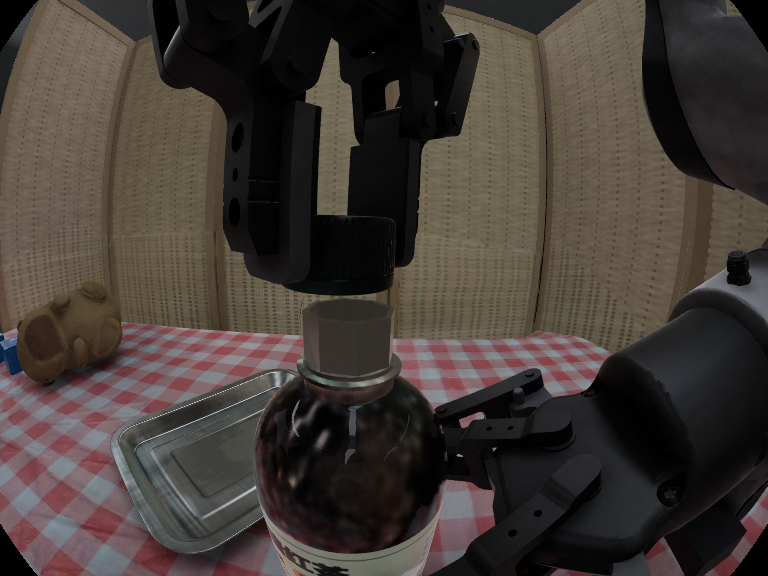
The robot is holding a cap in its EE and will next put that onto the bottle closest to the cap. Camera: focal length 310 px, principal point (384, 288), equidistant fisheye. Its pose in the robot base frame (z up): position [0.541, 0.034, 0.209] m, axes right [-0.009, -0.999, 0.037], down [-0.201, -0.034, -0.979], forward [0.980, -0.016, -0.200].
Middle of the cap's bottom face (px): (337, 282)
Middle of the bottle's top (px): (349, 308)
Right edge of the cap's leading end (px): (392, 283)
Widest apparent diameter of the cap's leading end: 112 px
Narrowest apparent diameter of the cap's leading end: 23 px
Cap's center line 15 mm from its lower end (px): (338, 225)
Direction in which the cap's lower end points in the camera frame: [-0.05, 0.98, 0.21]

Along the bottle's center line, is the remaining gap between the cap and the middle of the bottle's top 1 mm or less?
No
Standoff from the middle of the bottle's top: 6.4 mm
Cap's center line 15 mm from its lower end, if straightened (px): (338, 225)
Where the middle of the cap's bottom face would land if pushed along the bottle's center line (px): (336, 305)
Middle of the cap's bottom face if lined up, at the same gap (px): (349, 284)

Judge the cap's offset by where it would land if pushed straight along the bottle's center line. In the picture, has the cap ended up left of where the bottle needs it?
Yes

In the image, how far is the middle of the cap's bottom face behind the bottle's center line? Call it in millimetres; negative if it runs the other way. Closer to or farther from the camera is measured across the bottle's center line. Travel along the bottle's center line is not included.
2.8

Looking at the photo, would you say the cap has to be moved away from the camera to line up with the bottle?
No

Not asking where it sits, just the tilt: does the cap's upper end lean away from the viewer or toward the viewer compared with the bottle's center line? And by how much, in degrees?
Toward, 1 degree

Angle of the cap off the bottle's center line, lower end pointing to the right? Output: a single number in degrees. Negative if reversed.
0

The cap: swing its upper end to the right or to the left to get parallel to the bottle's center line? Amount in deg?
0 degrees

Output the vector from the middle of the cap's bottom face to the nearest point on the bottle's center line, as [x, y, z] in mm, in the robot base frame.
[-2.4, -3.6, 0.0]

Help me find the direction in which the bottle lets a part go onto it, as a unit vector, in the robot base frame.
[0.00, 0.00, -1.00]
